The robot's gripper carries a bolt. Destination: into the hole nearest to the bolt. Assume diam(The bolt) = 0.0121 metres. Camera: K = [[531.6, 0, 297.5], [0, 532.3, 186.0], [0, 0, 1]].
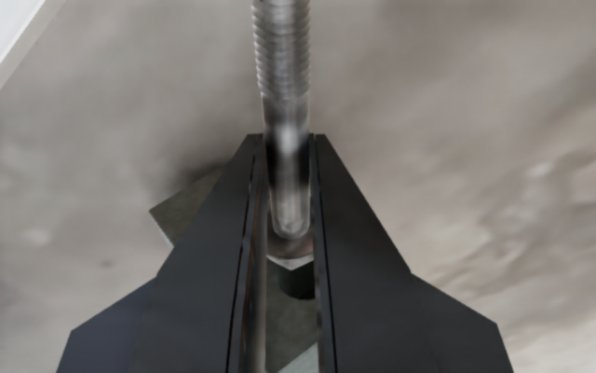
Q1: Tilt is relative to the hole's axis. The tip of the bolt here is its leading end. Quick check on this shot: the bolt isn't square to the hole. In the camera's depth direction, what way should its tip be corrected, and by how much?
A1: Toward the camera, 5°
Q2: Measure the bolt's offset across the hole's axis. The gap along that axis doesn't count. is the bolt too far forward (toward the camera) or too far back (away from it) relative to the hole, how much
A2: too far forward, 9 mm
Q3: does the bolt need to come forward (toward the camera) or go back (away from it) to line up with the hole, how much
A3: back, 9 mm
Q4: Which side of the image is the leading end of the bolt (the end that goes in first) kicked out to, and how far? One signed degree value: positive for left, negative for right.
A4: 9°
